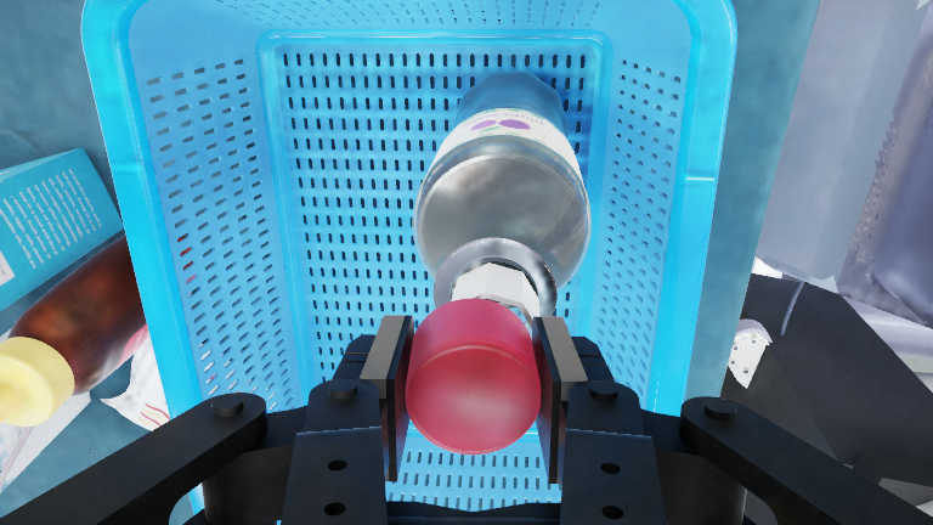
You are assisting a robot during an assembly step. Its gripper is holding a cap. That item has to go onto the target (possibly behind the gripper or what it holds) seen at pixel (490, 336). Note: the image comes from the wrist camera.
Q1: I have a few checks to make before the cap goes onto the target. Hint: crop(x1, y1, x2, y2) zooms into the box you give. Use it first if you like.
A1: crop(380, 210, 590, 420)
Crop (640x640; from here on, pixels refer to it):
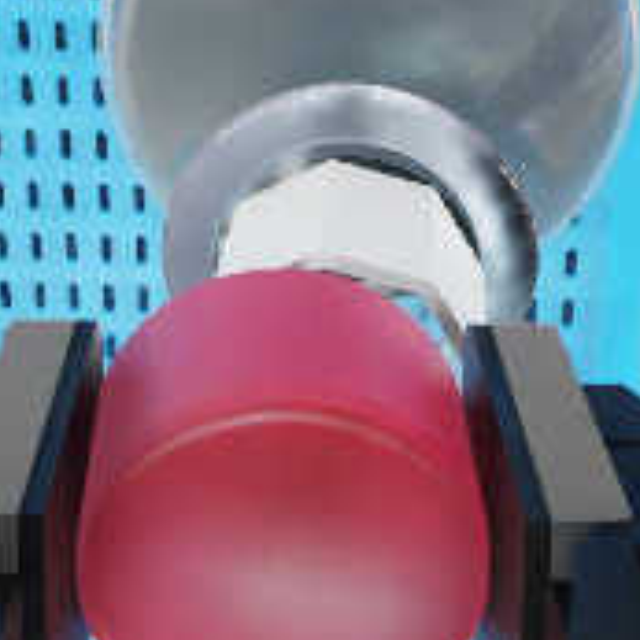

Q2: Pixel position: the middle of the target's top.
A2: (336, 384)

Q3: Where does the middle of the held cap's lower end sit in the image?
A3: (279, 436)

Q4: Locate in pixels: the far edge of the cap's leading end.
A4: (263, 593)

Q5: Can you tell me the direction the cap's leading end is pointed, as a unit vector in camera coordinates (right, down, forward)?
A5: [-0.01, -0.37, 0.93]

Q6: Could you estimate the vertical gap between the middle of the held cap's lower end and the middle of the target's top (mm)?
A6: 4

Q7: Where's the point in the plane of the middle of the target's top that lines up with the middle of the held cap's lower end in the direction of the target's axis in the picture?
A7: (283, 406)

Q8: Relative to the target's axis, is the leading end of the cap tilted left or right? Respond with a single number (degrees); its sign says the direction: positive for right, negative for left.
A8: -4.8

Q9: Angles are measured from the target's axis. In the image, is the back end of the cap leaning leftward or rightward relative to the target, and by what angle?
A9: Rightward, 4.8°

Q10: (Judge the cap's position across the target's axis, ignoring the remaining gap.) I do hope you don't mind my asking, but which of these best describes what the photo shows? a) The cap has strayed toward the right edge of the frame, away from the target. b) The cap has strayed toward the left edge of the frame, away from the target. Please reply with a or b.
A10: b

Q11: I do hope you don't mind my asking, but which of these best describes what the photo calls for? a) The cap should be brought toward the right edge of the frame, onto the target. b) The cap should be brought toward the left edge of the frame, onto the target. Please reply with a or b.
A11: a

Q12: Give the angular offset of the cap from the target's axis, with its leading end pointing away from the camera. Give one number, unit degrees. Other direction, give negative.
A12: 3.5

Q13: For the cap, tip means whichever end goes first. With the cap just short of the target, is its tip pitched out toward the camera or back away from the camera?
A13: Back away from the camera

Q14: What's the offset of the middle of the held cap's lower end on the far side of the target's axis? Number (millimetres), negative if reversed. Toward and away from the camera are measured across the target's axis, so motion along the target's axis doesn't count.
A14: 3

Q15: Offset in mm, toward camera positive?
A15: -3 mm
